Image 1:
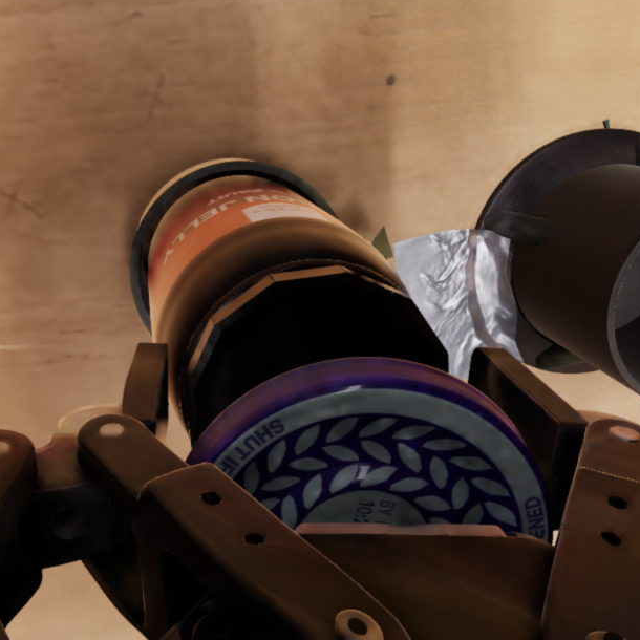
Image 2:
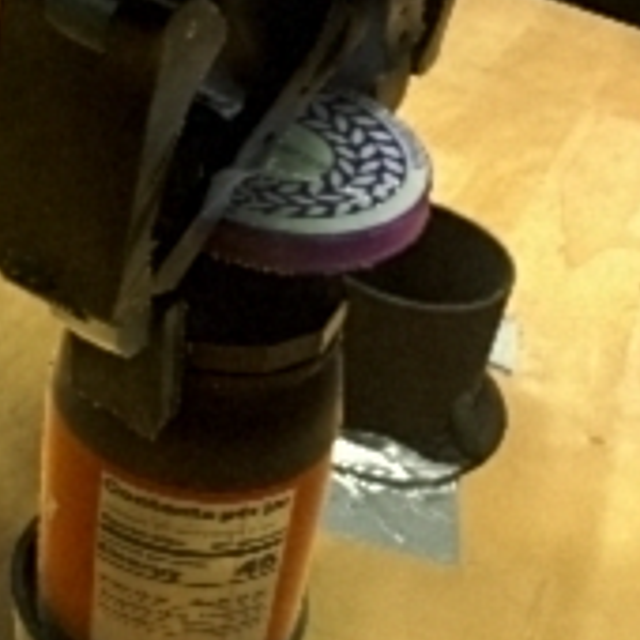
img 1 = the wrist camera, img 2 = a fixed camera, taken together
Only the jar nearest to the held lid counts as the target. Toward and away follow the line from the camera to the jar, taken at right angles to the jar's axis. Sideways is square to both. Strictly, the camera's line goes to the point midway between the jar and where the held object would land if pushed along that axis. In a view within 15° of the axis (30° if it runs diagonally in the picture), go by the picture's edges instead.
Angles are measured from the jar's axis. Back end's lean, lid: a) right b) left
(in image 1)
b

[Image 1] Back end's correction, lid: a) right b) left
a

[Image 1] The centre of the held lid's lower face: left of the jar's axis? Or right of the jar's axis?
left

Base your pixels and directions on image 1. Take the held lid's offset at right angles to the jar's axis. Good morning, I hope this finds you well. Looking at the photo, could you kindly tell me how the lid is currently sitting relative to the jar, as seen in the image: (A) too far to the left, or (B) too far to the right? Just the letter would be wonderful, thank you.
A

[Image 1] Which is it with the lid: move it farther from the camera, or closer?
Move it closer to the camera, 8.0 mm.

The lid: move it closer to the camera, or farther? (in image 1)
Closer
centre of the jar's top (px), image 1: [321, 404]
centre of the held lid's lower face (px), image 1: [353, 523]
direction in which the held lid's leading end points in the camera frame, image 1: [0.00, -0.28, 0.96]
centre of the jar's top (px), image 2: [217, 265]
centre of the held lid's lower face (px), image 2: [273, 172]
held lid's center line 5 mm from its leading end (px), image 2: [277, 152]
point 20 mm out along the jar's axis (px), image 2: [230, 188]
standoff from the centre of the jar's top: 28.6 mm
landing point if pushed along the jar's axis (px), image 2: [251, 285]
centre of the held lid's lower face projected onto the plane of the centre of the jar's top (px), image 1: [313, 445]

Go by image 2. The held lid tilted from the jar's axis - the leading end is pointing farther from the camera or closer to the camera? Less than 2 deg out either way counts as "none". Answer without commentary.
farther

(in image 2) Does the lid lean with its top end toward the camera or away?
toward

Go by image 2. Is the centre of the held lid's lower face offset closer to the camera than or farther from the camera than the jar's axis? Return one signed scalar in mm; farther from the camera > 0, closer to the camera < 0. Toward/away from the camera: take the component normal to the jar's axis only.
-5.4

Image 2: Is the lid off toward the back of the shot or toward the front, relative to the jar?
Toward the front
